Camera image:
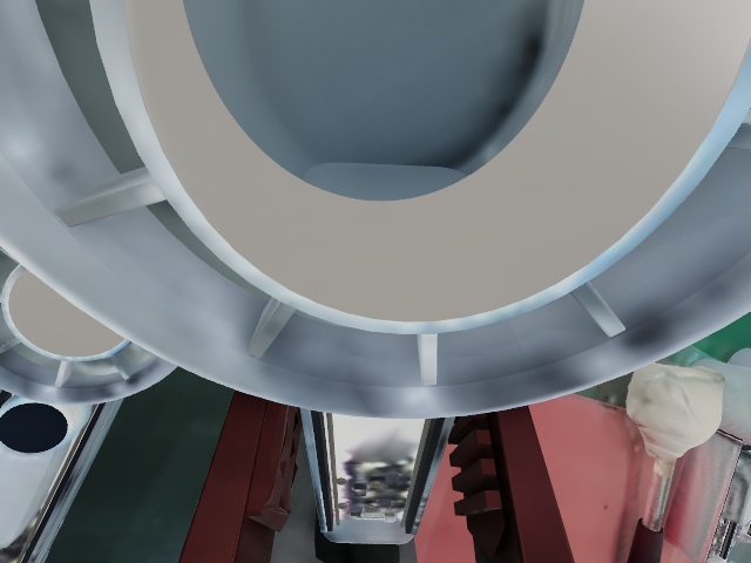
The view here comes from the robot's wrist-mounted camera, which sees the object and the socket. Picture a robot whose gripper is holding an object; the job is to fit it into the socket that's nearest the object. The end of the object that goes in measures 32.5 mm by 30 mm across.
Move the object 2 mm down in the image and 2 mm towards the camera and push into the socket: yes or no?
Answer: No. Tilt the object's tail end 16° down in the image and 23° away from the camera, pivoting on its leading end. Twist it 6° counterclockwise, as seen from its tail end. Then make that move, and guide it straight in.

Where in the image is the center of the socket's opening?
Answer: [357, 506]

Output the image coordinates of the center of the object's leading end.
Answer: [369, 487]

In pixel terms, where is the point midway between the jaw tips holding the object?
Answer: [380, 293]

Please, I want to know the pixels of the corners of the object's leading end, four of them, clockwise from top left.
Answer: [331, 439], [410, 441], [417, 545], [319, 543]

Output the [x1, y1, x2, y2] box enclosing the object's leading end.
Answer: [319, 439, 417, 545]

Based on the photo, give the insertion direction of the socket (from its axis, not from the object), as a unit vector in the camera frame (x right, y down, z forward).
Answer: [-0.50, 0.71, 0.49]

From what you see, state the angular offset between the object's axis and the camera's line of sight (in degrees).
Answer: 21

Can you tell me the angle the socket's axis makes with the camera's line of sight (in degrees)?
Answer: 35

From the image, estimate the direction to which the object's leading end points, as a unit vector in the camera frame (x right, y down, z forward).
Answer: [-0.04, 0.79, 0.61]

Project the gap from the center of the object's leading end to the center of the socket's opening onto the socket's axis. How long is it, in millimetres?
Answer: 8 mm

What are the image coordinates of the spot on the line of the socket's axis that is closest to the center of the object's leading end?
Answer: [368, 496]

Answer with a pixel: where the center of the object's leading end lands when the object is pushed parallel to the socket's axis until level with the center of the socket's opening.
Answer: [358, 496]

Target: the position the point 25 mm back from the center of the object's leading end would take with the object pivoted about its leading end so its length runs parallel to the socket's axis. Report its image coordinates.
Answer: [409, 452]
